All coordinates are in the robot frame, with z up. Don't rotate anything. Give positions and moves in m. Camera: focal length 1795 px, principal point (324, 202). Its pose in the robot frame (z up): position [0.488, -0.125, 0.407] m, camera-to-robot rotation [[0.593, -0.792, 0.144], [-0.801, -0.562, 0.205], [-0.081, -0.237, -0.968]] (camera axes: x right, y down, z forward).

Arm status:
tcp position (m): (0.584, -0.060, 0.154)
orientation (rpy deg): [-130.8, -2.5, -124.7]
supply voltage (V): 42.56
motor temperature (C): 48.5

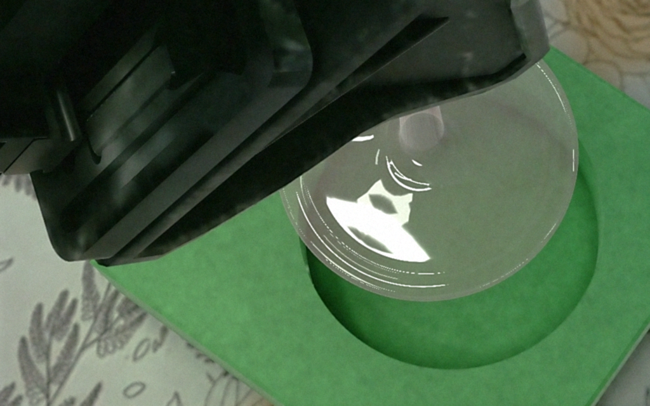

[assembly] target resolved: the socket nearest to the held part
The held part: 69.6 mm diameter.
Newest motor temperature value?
48.5 C
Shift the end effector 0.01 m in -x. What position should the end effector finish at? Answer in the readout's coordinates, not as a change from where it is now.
(0.574, -0.060, 0.154)
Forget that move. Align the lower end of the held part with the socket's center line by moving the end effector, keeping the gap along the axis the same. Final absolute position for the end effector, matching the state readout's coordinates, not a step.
(0.576, -0.072, 0.154)
